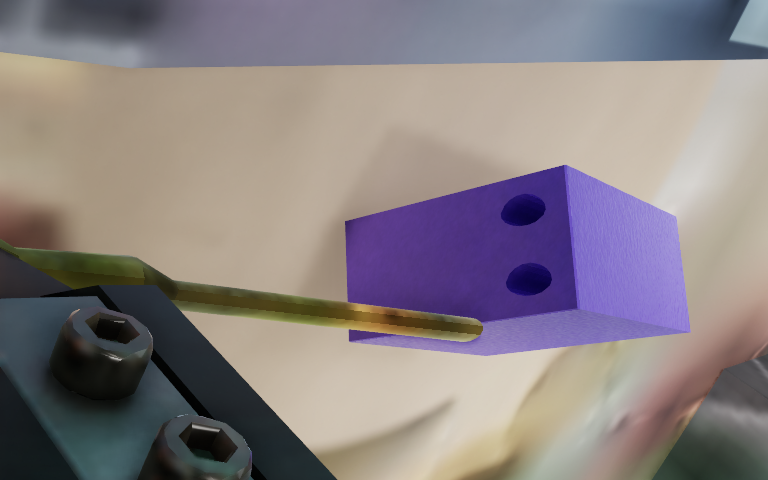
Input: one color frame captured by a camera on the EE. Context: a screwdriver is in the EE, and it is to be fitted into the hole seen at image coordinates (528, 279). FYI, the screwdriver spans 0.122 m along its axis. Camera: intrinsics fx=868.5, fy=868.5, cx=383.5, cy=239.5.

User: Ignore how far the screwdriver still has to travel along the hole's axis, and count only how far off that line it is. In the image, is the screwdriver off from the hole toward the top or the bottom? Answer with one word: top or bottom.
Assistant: bottom
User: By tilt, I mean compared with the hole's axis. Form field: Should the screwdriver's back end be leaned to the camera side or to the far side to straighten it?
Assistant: The back end should be leaned 12° to the camera side.
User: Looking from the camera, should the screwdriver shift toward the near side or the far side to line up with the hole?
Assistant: Far side
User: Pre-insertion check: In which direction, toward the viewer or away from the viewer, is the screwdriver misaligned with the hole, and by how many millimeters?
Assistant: Toward the viewer, 4 mm
